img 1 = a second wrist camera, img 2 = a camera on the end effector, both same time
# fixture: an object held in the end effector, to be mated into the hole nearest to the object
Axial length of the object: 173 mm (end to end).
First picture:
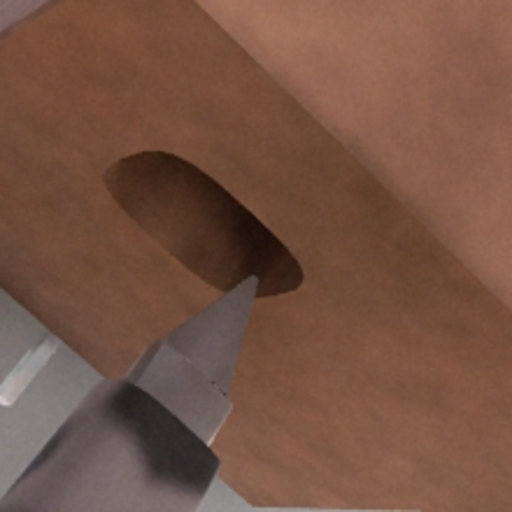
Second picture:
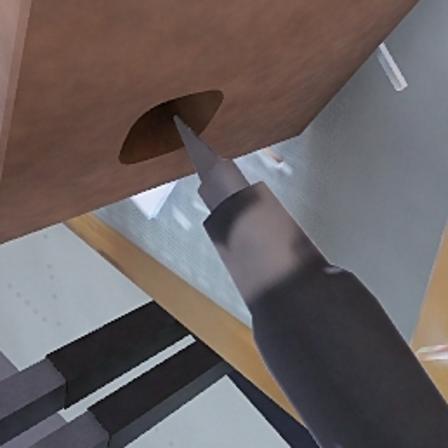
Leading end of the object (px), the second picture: (174, 116)
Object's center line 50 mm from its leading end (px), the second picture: (355, 387)
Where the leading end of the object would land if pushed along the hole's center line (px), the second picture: (170, 110)
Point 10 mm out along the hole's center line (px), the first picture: (142, 315)
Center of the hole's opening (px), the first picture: (201, 227)
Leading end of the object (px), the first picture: (255, 277)
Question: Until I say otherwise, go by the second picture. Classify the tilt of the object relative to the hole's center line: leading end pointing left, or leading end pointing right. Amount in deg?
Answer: Left, 1°
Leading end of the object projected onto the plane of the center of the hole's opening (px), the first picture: (261, 267)
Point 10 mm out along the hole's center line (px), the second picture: (204, 178)
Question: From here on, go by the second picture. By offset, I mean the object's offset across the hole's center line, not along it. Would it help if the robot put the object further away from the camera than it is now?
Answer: Yes
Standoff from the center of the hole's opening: 1.1 mm
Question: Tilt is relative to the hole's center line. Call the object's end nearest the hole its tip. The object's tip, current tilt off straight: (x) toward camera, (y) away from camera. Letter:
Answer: x
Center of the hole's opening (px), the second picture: (171, 128)
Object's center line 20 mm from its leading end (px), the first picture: (131, 464)
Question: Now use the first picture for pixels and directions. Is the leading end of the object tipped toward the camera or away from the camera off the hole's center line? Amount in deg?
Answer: Toward, 1°
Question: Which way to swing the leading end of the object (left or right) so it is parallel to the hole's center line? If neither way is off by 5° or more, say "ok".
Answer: ok
